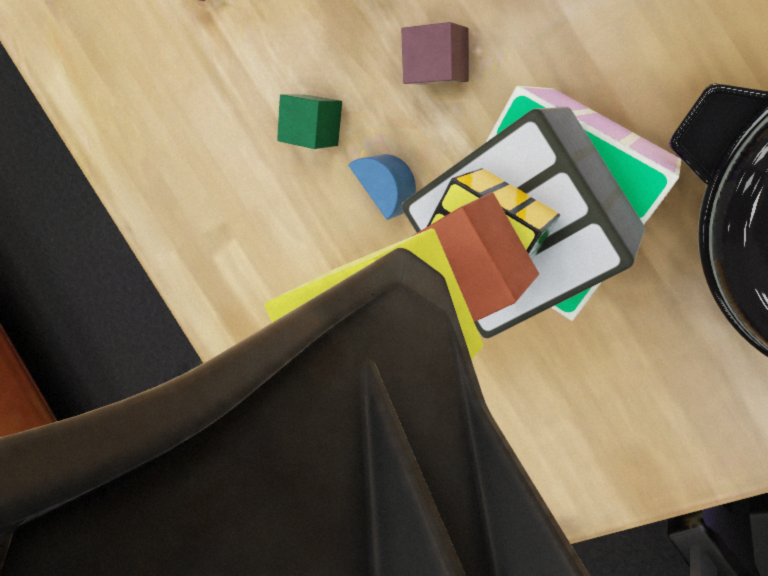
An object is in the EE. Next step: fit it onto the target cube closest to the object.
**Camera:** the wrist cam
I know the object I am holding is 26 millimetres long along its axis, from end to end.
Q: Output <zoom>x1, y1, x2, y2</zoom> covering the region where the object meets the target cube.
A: <zoom>350, 160, 610, 420</zoom>
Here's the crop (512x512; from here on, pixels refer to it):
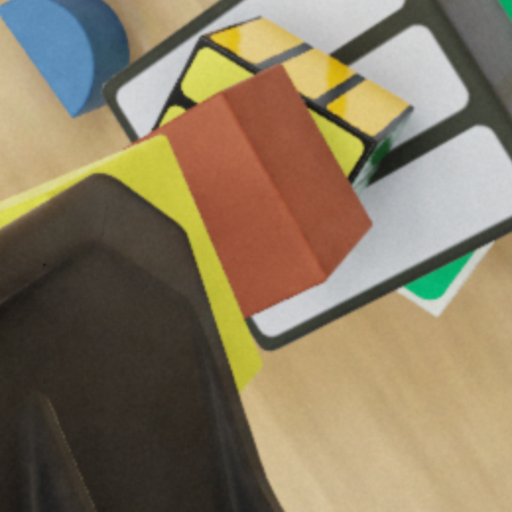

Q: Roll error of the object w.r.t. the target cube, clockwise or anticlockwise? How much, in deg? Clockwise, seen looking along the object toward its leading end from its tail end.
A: 7.5 degrees clockwise

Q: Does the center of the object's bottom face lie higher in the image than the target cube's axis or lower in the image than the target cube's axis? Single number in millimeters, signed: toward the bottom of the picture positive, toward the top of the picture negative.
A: -0.3

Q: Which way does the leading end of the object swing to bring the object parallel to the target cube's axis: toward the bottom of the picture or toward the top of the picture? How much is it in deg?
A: 0.1 degrees up

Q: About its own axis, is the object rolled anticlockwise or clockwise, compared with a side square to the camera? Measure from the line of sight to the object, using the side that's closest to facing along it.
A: Clockwise
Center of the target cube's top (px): [186, 232]
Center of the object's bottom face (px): [111, 286]
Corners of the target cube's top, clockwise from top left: [55, 188], [219, 89], [329, 281], [156, 362]
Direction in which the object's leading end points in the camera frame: [0.44, -0.28, 0.85]
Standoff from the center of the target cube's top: 22.4 mm
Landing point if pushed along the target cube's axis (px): [187, 231]
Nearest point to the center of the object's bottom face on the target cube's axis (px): [110, 288]
